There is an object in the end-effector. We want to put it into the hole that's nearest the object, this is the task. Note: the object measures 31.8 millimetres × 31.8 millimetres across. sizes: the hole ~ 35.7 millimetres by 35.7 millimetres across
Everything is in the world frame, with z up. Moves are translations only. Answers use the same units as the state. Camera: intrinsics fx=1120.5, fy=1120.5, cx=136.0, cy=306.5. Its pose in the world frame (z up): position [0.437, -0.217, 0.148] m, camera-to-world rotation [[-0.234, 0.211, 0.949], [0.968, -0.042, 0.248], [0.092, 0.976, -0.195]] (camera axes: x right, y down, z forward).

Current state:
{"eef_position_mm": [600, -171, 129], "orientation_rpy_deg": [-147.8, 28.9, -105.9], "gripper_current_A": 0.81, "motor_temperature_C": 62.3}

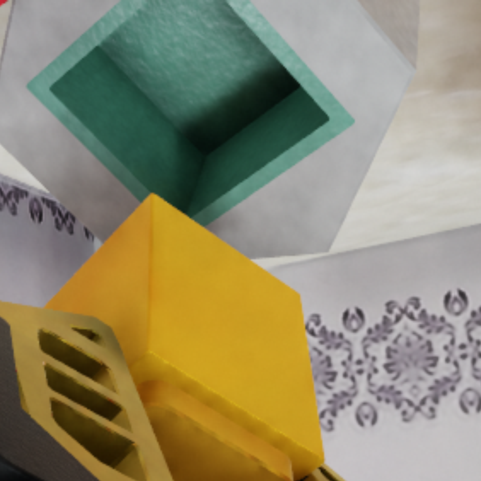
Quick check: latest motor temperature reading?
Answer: 62.3 C
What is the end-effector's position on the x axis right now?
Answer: 600 mm
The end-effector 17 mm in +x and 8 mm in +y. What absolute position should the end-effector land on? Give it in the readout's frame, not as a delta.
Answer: [617, -163, 129]
